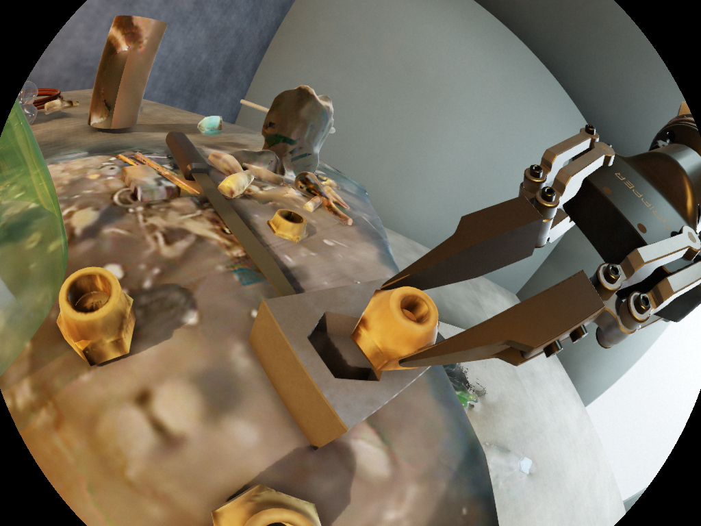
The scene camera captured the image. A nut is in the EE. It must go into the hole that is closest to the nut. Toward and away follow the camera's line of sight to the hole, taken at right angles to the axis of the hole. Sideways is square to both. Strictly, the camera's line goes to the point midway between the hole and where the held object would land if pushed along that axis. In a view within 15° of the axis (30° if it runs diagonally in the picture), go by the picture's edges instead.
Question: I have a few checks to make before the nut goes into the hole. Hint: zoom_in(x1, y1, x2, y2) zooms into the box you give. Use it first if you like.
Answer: zoom_in(290, 220, 530, 460)
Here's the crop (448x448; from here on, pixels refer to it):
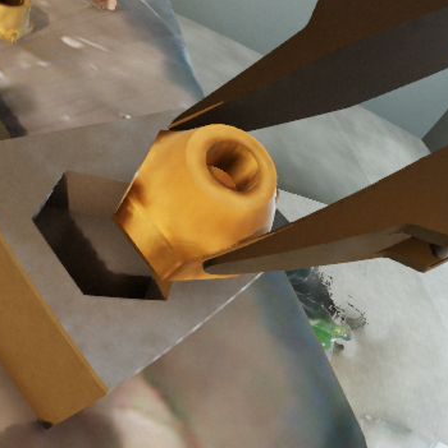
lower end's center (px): (187, 218)
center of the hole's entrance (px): (113, 232)
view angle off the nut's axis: 35°
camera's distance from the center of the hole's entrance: 8.2 cm
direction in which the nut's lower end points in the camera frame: [-0.26, 0.66, 0.71]
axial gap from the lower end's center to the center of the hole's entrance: 4 mm
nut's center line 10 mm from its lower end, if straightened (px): (218, 183)
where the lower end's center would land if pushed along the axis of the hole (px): (174, 232)
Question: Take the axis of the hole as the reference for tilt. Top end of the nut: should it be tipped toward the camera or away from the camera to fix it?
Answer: away
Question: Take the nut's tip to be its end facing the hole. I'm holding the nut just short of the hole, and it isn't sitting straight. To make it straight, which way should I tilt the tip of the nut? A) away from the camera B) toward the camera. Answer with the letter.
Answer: B
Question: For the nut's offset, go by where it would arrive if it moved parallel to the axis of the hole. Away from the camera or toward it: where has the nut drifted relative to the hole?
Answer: Away from it
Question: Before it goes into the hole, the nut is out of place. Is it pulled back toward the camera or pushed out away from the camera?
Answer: Pushed out
